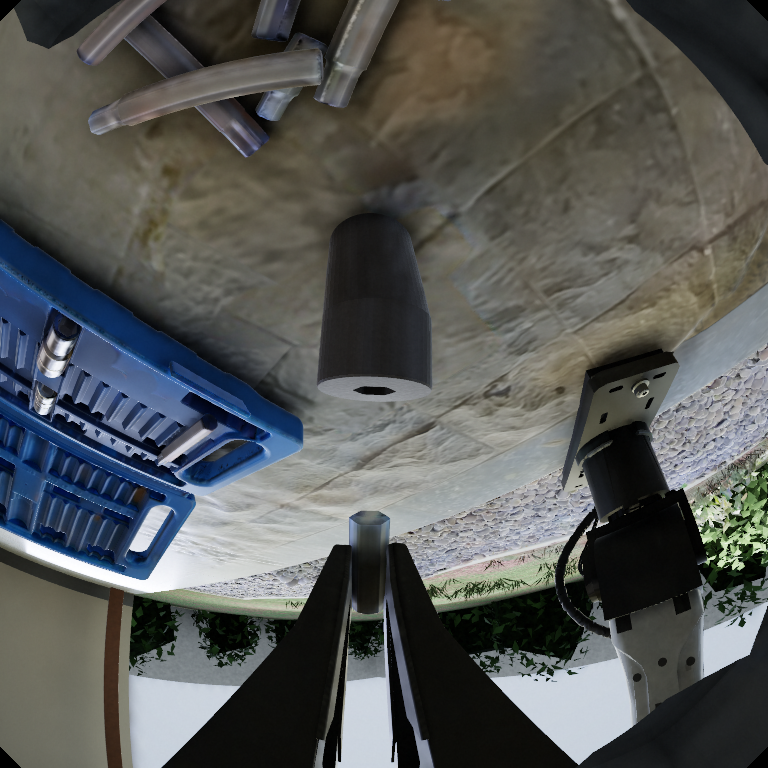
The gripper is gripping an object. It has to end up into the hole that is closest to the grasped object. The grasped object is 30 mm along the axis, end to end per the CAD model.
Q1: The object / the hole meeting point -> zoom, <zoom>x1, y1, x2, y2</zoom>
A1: <zoom>130, 290, 540, 700</zoom>
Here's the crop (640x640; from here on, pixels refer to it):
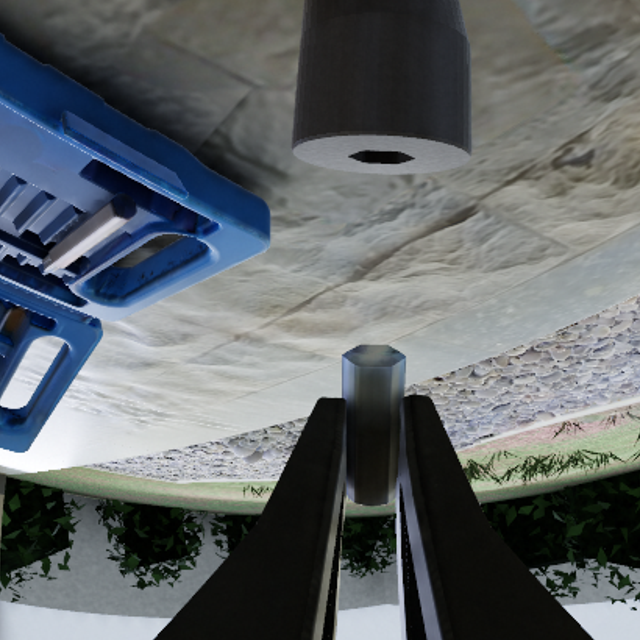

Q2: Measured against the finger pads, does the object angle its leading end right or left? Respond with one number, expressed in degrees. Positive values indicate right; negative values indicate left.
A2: -1

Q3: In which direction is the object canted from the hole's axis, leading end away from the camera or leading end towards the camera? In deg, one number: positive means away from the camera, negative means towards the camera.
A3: -14

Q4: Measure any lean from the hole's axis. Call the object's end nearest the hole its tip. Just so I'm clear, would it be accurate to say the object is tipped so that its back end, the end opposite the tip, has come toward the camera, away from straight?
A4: No

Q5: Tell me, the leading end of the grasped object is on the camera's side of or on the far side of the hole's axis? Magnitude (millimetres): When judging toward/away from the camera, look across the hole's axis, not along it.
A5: 2.0 mm to the camera's side

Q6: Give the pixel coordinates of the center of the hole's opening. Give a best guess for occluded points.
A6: (381, 157)

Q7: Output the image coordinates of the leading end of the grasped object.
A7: (374, 352)

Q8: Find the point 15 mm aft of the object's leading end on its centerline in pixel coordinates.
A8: (372, 428)

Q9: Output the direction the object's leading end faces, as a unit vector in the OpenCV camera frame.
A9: [0.03, -1.00, 0.00]

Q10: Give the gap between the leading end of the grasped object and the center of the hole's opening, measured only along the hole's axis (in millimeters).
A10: 34.8

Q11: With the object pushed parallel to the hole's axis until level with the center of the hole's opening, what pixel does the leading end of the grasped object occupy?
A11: (380, 155)
